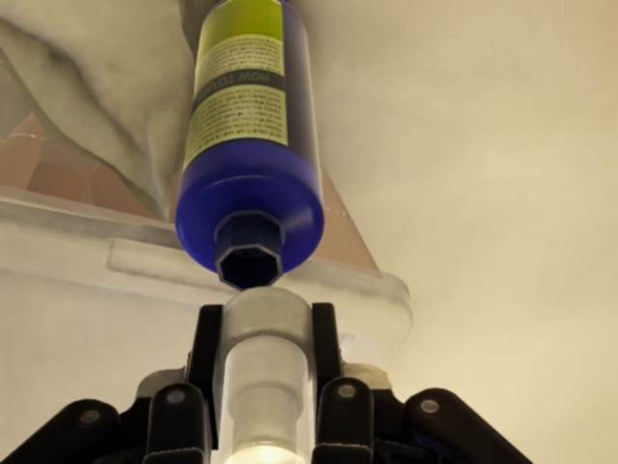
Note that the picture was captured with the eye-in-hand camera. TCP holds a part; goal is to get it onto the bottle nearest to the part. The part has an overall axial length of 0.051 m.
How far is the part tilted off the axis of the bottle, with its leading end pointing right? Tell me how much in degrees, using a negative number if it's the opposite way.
1

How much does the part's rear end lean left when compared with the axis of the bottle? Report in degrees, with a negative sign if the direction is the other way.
1

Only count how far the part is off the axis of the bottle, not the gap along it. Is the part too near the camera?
Yes

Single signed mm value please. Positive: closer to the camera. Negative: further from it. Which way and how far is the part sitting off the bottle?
2

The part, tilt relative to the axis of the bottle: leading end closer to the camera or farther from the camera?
farther

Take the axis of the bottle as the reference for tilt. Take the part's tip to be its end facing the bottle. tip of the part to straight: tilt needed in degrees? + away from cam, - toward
-7°
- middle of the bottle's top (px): [249, 268]
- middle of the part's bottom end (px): [267, 322]
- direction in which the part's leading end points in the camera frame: [-0.03, -0.57, 0.82]

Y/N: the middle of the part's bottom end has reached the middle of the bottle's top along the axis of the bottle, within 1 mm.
no
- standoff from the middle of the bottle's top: 25 mm
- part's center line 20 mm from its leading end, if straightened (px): [268, 379]
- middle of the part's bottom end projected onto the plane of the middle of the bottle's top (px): [266, 263]
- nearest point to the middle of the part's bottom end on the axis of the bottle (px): [248, 328]
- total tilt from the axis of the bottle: 7°
